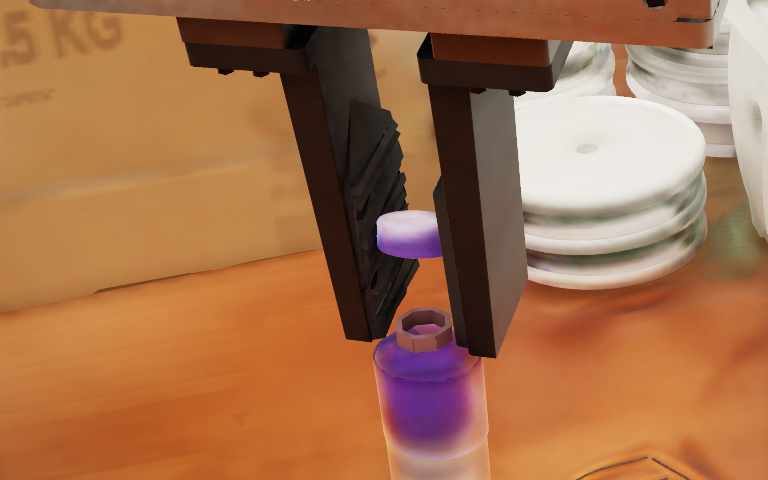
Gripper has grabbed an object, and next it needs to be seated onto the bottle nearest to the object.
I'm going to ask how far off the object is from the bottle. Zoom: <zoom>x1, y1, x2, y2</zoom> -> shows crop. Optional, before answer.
<zoom>330, 190, 550, 410</zoom>
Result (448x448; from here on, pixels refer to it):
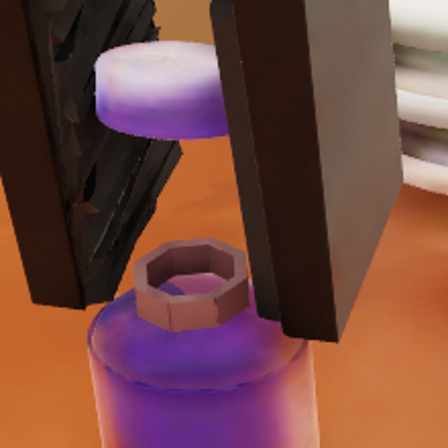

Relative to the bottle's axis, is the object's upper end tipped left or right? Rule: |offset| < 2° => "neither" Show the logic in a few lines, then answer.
Lower end at (175, 120)
10 mm back along its center line: (175, 33)
If it were straight, that would be at (166, 42)
The difference has a component of 9.8 px right
At about 9.14 px/mm, that's 9.8 / 9.14 = 1.1 mm
Its upper end leans asin(1.1 / 10) = 6° that way, so its lower end points left
Final answer: right

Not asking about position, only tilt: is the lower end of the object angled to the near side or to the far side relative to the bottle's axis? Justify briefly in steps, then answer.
Lower end at (175, 120)
10 mm back along its center line: (175, 33)
If it were straight, that would be at (166, 42)
The difference has a component of 10.1 px to the far side
At about 4.48 px/mm, that's 10.1 / 4.48 = 2.3 mm
Its upper end leans asin(2.3 / 10) = 13° that way, so its lower end points to the near side
Final answer: near side

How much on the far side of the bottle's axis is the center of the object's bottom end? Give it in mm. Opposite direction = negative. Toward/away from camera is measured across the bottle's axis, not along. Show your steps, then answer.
Lower end at (175, 120), bottle at (190, 270)
Gap along the axis ≈ 17.5 mm
Pushed straight on, it lands at (190, 253)
Its miss has a component of 16.9 px to the far side
Scale that way ≈ 4.84 px/mm
Offset = 16.9 / 4.84 = 3.5 mm
Final answer: +3.5
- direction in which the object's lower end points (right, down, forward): [0.01, 0.96, 0.29]
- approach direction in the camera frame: [0.11, 0.86, 0.50]
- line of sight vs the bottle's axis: 57°
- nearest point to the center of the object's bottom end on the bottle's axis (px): (175, 137)
